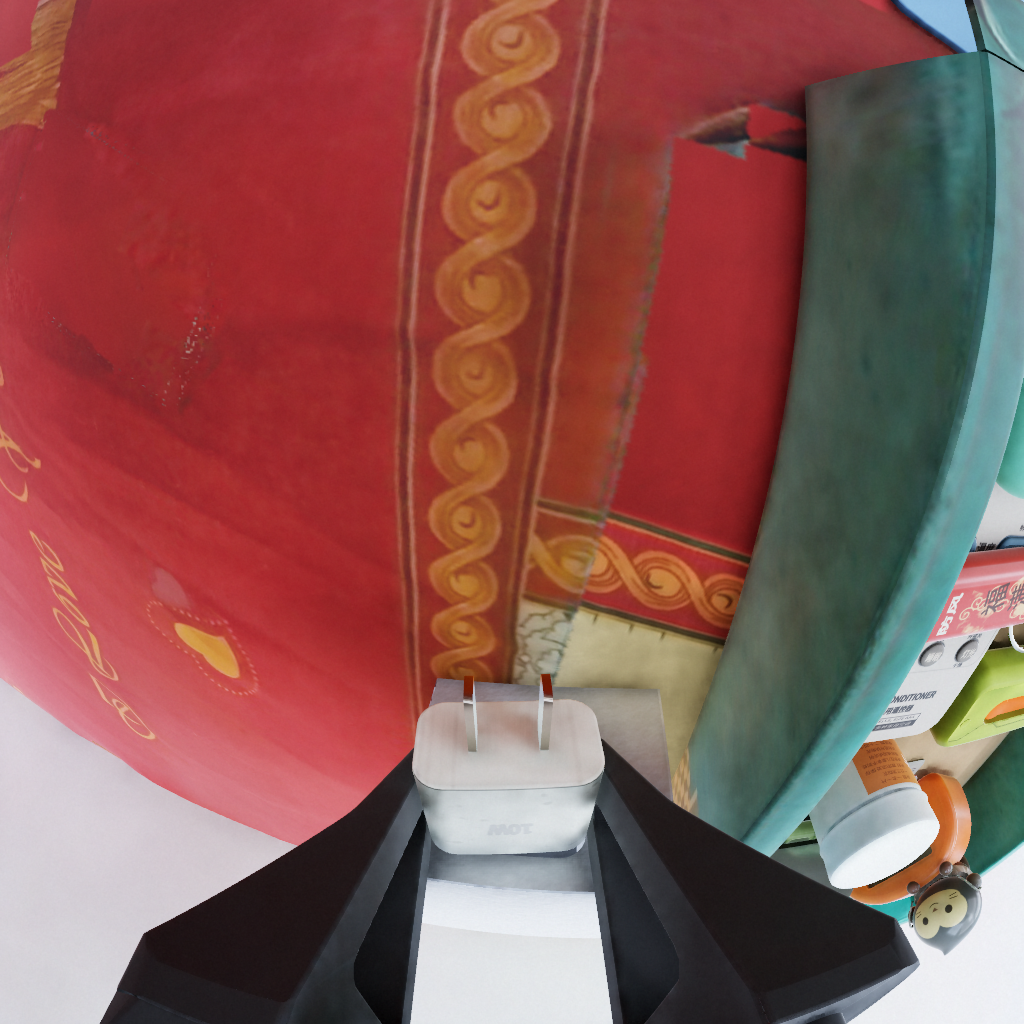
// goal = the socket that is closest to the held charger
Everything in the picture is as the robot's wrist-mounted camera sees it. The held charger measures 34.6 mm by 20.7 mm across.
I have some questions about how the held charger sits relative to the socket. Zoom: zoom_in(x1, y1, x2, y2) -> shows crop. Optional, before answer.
zoom_in(350, 640, 650, 940)
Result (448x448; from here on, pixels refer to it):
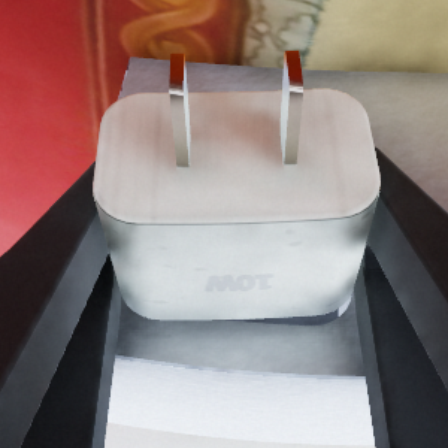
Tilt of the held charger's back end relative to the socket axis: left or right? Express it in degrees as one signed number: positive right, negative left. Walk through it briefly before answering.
Leading end at (236, 262)
30 mm back along its center line: (235, 153)
If it were straight, that would be at (230, 158)
The difference has a component of 5.9 px right
At about 8.18 px/mm, that's 5.9 / 8.18 = 0.7 mm
Its back end leans asin(0.7 / 30) = 1° that way, so its leading end points left
Answer: 1
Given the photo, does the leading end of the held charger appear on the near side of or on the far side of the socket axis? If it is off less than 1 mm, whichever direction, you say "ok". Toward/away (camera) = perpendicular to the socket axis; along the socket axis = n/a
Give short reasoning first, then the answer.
Leading end at (236, 262), socket at (237, 259)
Gap along the axis ≈ 2.0 mm
Pushed straight in, it lands at (236, 268)
Its miss has a component of 8.4 px to the near side
Scale that way ≈ 5.49 px/mm
Offset = 8.4 / 5.49 = 1.5 mm
Answer: Near side
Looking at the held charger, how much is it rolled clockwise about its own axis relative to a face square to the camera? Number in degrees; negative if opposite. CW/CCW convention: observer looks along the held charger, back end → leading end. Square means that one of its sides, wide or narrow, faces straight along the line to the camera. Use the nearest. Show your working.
Across its leading end, its midline runs from (122, 262) to (349, 256)
Square to the camera, that would run from (123, 260) to (349, 259)
So it's rolled about 2° counterclockwise
Answer: -2
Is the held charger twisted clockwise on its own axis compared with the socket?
No
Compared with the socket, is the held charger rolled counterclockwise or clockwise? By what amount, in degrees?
8° counterclockwise
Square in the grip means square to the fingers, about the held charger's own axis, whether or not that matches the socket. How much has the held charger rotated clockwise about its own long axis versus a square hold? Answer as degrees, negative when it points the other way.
-1
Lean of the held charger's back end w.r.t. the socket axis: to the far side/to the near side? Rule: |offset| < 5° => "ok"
ok
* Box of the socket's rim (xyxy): [120, 197, 352, 325]
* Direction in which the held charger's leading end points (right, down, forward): [0.00, 0.88, 0.47]
